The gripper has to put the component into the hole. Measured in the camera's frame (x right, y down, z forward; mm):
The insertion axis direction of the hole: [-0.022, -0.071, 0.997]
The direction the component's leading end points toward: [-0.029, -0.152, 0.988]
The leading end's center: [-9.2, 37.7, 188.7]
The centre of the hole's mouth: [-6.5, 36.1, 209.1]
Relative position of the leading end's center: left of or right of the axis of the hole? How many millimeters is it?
3 mm left
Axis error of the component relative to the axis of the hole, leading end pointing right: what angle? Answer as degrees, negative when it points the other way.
-0.5
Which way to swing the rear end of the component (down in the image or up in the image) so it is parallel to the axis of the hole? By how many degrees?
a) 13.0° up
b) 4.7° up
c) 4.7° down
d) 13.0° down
b
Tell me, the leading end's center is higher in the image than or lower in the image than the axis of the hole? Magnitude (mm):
0 mm
